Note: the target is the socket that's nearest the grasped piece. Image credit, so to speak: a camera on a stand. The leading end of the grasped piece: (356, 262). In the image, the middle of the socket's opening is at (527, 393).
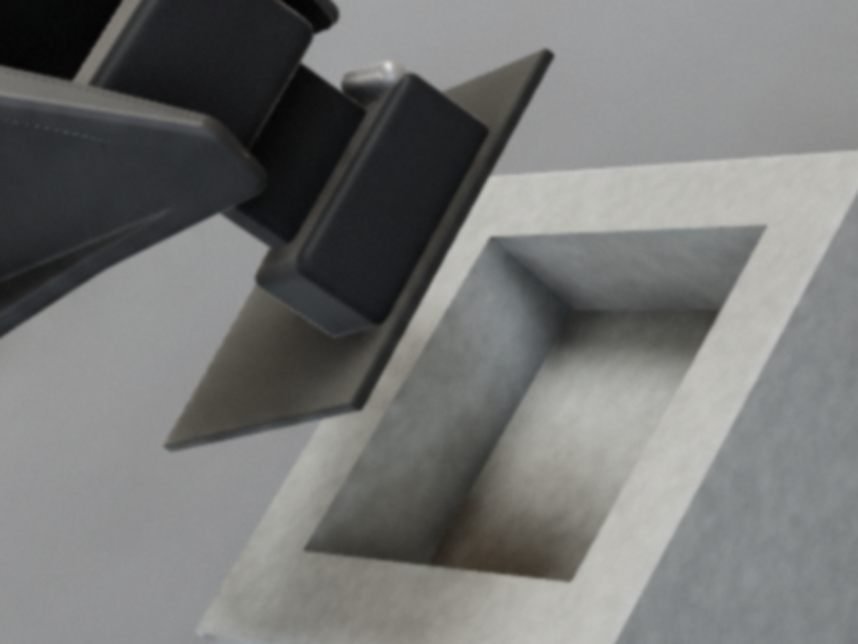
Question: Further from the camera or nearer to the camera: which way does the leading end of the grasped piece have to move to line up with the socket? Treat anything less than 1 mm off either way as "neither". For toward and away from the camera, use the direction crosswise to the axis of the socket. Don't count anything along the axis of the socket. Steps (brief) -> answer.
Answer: Leading end at (356, 262), socket at (527, 393)
Gap along the axis ≈ 33.2 mm
Pushed straight in, it lands at (507, 388)
Its miss has a component of 18.3 px further from the camera
Scale that way ≈ 3.12 px/mm
Offset = 18.3 / 3.12 = 5.9 mm
So: nearer
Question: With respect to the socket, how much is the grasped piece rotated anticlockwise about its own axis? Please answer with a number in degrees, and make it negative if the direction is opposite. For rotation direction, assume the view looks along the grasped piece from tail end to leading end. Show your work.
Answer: Across its leading end, its midline runs from (260, 434) to (447, 99)
Matched to the socket, that would run from (258, 434) to (449, 98)
So it's rolled about 2° anticlockwise
So: 2
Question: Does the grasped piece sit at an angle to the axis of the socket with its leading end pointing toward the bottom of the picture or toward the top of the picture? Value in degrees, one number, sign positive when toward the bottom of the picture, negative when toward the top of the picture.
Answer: -5
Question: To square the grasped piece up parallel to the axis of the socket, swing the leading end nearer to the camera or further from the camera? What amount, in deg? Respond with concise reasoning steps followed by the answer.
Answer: If it were straight, the grasped piece would be seen about 65° from end-on
It's seen about 74° from end-on
Its tail end leans 74 - 65 = 9° further from the camera, so its leading end points nearer to the camera
So: further, 9°
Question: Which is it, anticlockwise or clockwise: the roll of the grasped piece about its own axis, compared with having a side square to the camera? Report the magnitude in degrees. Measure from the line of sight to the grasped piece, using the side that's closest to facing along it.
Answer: anticlockwise, 20°
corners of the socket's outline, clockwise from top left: (490, 236), (768, 224), (571, 582), (302, 551)
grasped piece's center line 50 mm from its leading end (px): (76, 69)
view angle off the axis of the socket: 61°
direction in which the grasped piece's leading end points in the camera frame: [0.75, 0.55, 0.37]
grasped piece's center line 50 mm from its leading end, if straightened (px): (106, 52)
